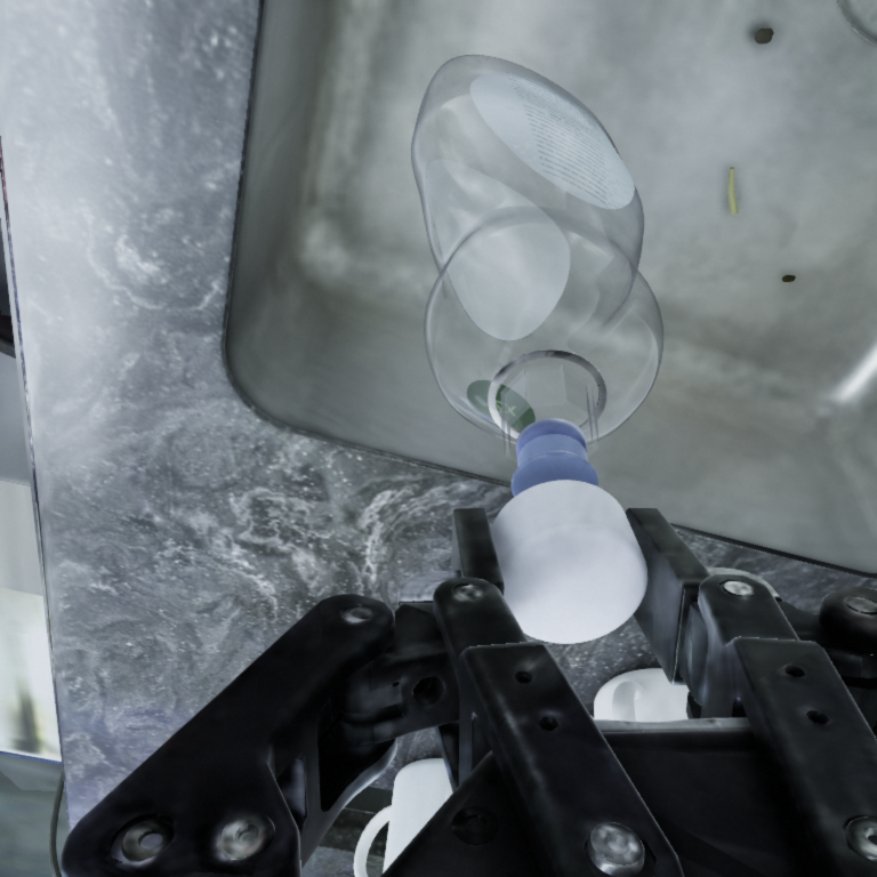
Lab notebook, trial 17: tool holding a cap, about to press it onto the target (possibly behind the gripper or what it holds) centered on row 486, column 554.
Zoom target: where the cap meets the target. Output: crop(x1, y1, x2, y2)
crop(420, 430, 710, 720)
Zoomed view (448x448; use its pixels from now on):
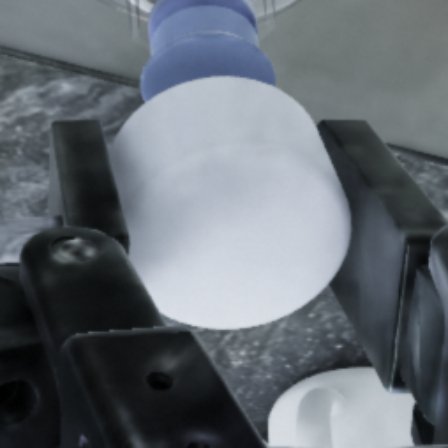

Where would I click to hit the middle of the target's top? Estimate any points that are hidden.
(207, 87)

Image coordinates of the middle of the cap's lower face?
(213, 168)

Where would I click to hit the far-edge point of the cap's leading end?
(224, 251)

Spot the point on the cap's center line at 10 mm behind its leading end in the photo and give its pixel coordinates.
(226, 210)

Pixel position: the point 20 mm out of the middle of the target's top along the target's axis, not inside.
(216, 188)

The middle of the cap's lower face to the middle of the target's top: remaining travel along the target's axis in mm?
12.9 mm

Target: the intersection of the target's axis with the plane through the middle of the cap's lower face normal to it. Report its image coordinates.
(213, 150)

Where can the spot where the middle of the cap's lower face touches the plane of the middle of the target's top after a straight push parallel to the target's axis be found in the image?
(208, 105)

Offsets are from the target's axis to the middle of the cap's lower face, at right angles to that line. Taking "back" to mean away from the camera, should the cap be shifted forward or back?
forward

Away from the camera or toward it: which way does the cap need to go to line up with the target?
toward

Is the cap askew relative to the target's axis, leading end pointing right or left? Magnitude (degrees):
7° left

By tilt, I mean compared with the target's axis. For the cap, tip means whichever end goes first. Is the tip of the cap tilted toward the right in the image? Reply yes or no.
no

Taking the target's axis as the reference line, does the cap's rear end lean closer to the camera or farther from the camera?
closer

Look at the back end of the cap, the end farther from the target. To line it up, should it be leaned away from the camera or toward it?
Away
